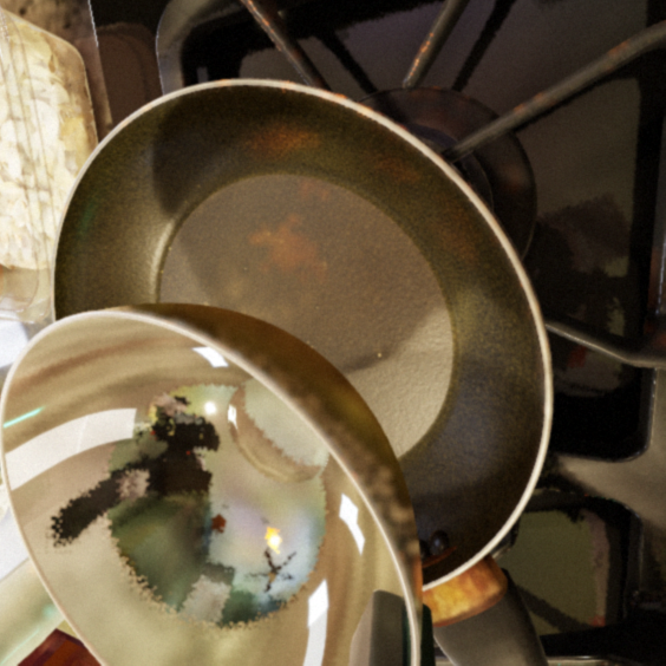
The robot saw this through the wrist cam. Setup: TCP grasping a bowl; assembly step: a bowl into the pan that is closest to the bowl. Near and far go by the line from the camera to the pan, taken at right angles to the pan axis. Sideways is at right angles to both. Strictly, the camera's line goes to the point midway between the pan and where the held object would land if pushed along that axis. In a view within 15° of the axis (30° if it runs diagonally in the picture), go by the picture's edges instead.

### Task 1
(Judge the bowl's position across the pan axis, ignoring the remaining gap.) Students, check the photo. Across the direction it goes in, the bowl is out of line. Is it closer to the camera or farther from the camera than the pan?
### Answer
Closer
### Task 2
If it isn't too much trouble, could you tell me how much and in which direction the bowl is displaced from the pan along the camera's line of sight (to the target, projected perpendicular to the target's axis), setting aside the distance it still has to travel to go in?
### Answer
1 mm toward the camera
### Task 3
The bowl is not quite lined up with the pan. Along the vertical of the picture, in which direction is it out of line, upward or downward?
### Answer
Downward
